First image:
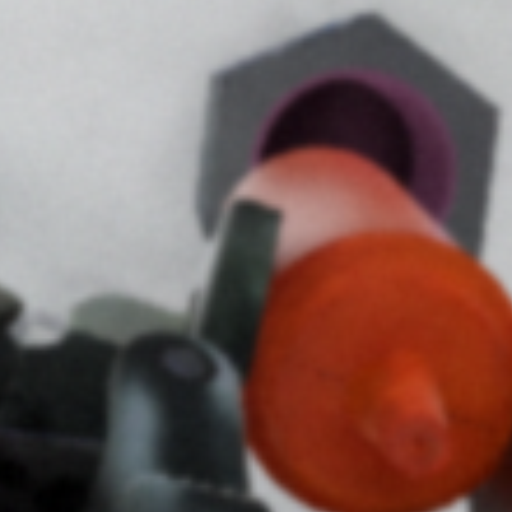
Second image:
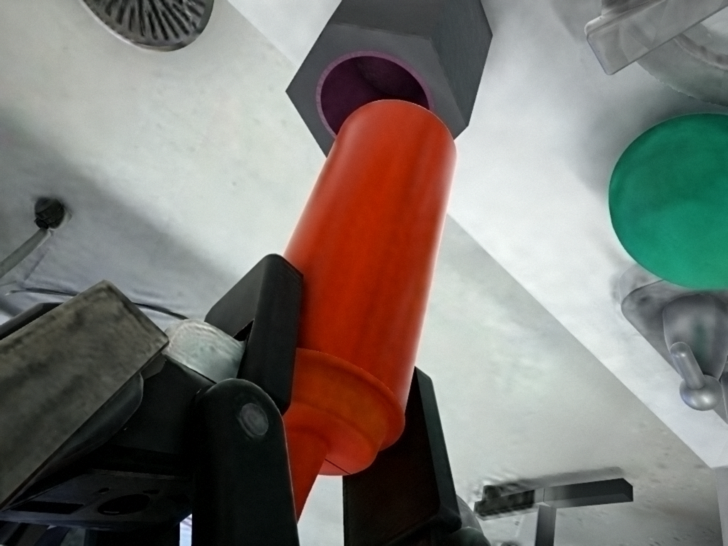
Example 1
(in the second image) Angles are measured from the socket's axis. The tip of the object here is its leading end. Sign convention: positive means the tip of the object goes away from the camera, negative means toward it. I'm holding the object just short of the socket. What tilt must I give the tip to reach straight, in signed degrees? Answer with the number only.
-3

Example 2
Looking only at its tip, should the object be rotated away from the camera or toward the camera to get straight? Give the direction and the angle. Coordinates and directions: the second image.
Toward the camera, 3°

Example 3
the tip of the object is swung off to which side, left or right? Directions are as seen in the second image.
left

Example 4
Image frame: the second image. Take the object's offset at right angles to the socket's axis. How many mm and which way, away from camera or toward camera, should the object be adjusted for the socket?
9 mm away from the camera.

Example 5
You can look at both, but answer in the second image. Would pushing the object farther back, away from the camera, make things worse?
No

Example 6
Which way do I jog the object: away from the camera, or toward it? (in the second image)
away

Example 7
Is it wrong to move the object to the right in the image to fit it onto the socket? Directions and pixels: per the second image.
Yes

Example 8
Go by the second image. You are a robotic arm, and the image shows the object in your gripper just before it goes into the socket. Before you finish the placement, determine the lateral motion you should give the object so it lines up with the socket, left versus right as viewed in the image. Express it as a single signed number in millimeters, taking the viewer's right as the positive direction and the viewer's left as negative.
-12 mm

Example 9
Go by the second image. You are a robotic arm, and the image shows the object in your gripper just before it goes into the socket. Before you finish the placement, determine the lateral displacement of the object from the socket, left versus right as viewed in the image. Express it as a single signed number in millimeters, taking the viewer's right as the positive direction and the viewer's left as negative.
+12 mm
